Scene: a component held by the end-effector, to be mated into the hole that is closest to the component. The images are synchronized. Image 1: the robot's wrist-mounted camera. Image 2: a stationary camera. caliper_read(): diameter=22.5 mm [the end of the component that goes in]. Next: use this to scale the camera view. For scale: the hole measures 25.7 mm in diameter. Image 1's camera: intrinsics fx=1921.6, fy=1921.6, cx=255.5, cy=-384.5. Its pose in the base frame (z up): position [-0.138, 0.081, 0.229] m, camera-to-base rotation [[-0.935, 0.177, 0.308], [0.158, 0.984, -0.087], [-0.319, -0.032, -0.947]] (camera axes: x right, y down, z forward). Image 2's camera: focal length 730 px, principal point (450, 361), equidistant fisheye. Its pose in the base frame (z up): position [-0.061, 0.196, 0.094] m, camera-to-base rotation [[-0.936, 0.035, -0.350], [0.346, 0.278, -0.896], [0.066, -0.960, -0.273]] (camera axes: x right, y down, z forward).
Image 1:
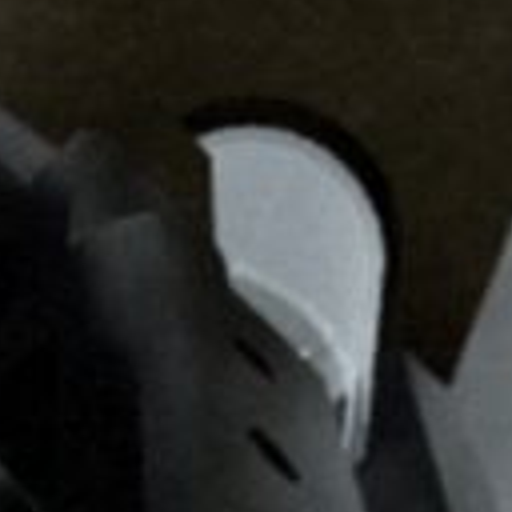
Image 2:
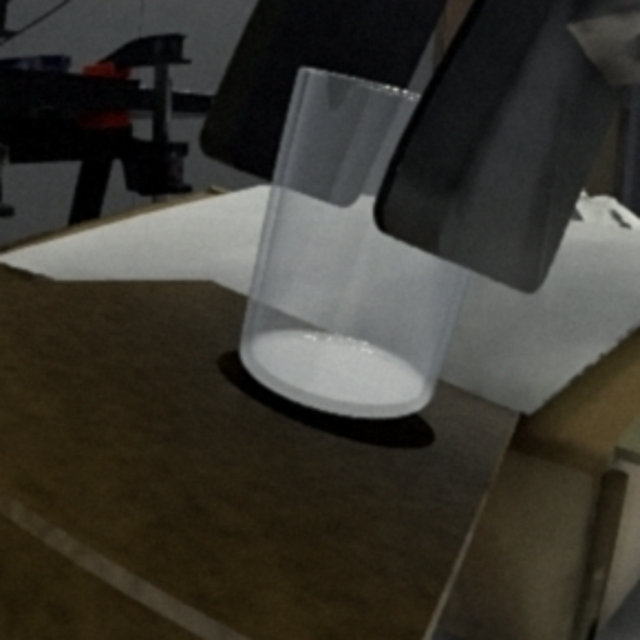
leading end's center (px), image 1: (256, 248)
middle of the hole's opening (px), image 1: (255, 245)
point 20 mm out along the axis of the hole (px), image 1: (255, 310)
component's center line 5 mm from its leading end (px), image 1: (248, 271)
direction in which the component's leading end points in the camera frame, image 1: [0.12, -0.05, 0.99]
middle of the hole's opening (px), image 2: (327, 395)
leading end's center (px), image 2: (335, 374)
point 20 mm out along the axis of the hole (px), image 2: (392, 225)
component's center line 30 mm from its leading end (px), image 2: (407, 105)
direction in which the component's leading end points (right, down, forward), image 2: [-0.28, 0.91, 0.31]
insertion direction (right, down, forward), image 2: [-0.37, 0.92, 0.15]
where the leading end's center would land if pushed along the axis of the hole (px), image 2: (328, 395)
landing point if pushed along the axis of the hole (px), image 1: (256, 241)
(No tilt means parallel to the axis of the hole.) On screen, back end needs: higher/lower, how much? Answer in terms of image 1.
Higher, 7°
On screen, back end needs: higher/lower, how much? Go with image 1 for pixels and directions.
Higher, 7°
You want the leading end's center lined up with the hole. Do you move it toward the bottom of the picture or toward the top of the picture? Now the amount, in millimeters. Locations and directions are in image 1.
down, 0.3 mm
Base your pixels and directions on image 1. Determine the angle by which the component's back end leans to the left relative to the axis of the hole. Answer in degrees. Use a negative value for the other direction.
+7
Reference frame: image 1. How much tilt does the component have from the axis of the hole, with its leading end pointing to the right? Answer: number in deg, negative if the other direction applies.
+7
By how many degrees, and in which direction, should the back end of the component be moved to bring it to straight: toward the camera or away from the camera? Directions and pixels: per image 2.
8°, away from the camera
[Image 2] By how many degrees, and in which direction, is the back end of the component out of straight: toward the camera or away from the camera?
8°, toward the camera
